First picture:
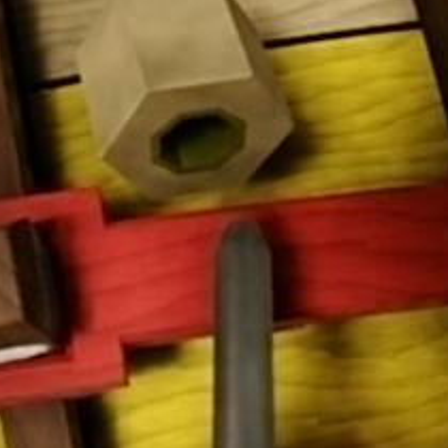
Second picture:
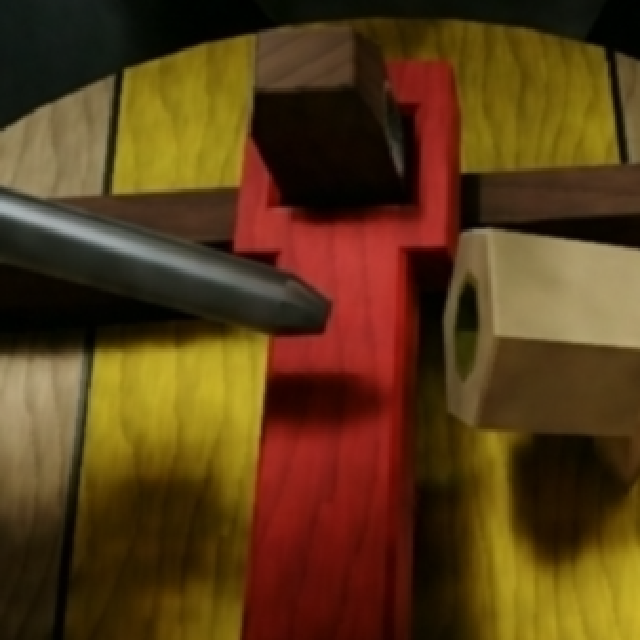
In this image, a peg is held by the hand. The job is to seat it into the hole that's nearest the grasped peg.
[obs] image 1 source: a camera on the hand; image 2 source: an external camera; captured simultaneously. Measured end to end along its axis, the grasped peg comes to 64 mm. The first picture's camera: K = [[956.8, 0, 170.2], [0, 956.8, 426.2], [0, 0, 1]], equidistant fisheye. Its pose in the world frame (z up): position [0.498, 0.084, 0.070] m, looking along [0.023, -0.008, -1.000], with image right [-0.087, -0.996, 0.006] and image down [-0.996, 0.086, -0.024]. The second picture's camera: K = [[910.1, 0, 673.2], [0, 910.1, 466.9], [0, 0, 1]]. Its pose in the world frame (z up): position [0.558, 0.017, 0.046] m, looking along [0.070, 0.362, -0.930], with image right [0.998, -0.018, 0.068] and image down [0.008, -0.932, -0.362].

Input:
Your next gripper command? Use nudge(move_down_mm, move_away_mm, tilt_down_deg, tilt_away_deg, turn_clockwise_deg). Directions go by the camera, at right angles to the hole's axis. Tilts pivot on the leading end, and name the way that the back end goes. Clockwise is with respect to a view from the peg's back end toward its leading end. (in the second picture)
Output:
nudge(-0.4, 3.0, 11, -7, 0)
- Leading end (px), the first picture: x=241, y=225
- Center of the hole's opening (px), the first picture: x=198, y=142
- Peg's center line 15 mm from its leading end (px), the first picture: x=242, y=329
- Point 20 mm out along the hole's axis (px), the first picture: x=233, y=260
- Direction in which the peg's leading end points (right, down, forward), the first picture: [0.03, -0.92, 0.38]
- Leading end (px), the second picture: x=329, y=317
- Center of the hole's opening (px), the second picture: x=466, y=326
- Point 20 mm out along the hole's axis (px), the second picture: x=294, y=311
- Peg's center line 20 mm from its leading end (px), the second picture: x=135, y=262
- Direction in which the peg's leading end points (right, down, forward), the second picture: [0.90, 0.24, 0.36]
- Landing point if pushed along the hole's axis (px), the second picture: x=471, y=330
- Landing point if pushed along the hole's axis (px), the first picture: x=211, y=128
